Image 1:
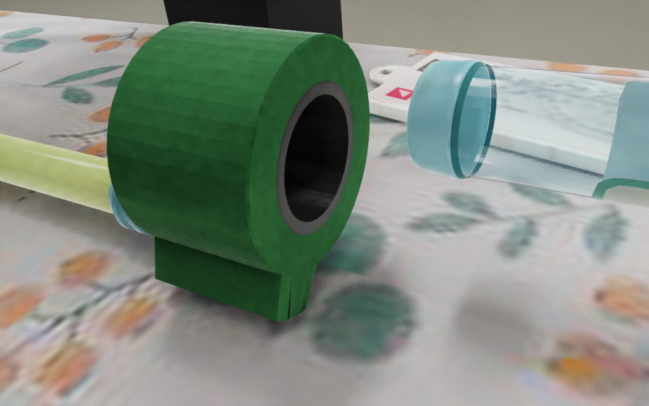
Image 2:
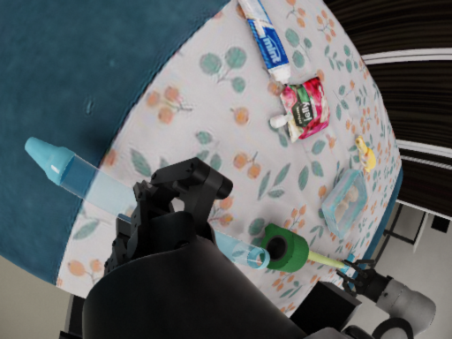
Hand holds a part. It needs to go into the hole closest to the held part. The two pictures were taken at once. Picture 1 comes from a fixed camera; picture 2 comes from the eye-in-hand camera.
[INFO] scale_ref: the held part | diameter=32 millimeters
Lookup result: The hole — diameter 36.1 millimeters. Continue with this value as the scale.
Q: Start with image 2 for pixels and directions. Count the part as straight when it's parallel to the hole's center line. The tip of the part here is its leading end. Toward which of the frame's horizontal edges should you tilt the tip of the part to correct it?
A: Toward the top edge

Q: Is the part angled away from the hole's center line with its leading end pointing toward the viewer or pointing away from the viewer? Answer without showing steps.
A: Away

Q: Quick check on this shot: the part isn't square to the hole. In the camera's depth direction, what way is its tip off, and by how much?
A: Away from the camera, 3°

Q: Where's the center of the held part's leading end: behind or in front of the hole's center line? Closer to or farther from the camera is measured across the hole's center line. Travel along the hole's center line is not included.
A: In front

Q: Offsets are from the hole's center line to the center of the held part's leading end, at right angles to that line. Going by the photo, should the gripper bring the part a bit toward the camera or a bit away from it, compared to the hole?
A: A bit away from the camera, 0.7 mm.

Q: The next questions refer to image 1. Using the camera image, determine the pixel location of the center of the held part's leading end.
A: [427, 115]

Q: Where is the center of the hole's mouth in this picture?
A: [319, 159]

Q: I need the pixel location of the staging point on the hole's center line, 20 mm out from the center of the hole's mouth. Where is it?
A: [384, 172]

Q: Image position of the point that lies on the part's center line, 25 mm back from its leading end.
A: [516, 126]

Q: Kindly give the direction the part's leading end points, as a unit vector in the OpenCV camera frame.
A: [-0.85, -0.19, 0.50]

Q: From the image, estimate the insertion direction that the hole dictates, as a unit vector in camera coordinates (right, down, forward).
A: [-0.87, -0.21, 0.44]

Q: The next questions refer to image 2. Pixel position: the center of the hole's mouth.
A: [275, 248]

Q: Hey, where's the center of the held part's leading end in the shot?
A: [261, 259]

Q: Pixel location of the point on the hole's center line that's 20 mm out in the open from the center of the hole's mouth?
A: [268, 245]

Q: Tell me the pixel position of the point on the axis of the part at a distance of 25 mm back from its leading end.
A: [251, 256]

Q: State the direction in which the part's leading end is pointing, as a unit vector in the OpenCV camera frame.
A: [0.70, 0.49, 0.51]

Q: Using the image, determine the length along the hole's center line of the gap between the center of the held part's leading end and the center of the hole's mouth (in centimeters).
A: 2.38

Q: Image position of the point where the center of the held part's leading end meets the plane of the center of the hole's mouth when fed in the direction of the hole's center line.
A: [271, 262]

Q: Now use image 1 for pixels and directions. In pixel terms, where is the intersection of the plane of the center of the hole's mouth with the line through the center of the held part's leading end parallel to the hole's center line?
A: [351, 104]
